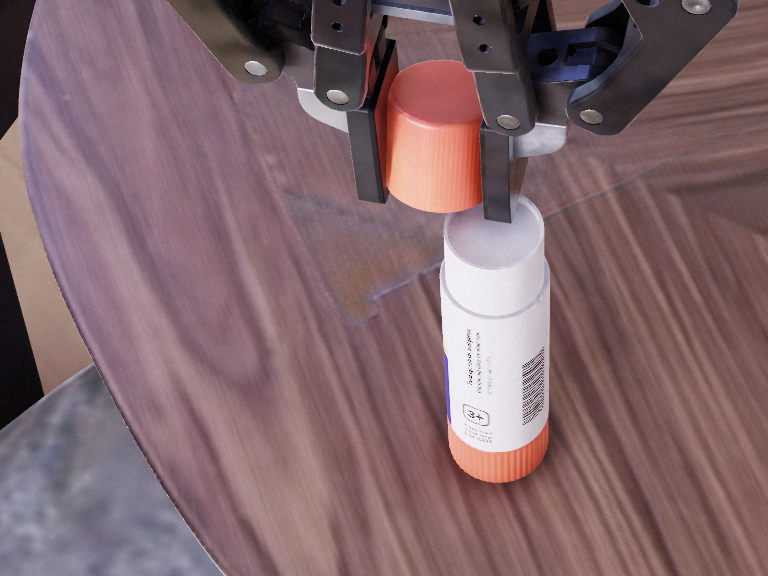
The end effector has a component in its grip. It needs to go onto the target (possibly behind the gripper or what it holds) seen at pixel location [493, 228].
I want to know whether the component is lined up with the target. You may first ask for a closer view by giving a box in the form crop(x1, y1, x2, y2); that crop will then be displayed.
crop(330, 10, 690, 370)
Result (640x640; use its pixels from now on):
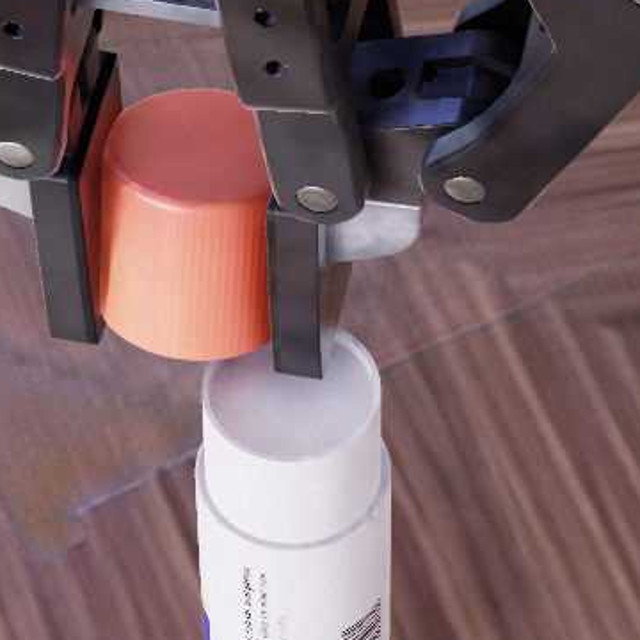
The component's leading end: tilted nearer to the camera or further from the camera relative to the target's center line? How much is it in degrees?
15 deg nearer
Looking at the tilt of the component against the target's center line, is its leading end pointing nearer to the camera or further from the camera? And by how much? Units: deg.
15 deg nearer
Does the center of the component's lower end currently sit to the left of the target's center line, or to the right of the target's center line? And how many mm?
12.2 mm left
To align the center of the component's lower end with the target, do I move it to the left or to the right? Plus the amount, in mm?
12.2 mm right
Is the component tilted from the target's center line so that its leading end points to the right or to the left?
Left
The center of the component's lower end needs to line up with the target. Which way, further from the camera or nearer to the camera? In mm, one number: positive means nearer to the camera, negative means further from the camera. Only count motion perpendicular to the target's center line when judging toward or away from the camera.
+12.8
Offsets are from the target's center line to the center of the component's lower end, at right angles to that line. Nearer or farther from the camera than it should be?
farther
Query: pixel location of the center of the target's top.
(291, 388)
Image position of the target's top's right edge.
(381, 385)
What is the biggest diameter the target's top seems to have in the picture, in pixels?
179
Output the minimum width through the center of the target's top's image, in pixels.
145
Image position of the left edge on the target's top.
(201, 392)
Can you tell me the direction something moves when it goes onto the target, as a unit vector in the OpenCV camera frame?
[0.05, 0.56, 0.83]
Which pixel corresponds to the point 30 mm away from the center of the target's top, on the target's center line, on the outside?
(288, 251)
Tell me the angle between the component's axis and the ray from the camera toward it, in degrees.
51
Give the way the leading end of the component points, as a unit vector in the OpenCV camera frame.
[-0.02, 0.75, 0.66]
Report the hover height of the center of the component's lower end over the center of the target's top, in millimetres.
3.8
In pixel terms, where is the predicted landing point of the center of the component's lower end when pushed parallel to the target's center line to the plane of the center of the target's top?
(197, 314)
